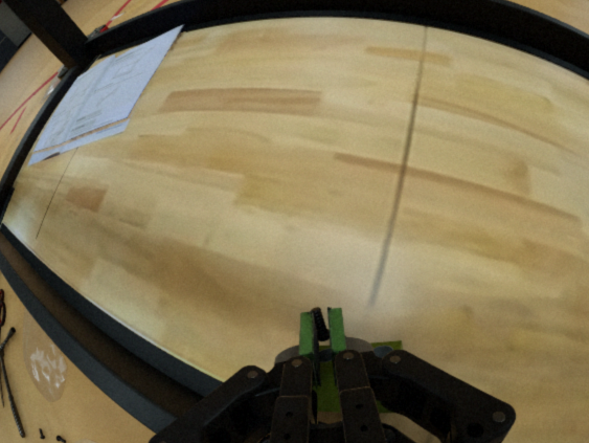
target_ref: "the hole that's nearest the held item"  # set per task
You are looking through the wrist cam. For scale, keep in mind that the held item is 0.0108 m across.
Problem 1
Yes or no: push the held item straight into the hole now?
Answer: No. Swing the held item's tail end 5° nearer to the camera, pivoting on its leading end. Move the held item 2.1 mm to the left. Then slide it straight in.
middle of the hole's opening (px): (326, 355)
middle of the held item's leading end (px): (324, 339)
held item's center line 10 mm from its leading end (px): (320, 323)
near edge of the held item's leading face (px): (326, 342)
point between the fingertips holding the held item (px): (322, 325)
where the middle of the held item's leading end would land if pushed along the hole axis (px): (329, 353)
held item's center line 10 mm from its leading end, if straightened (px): (320, 324)
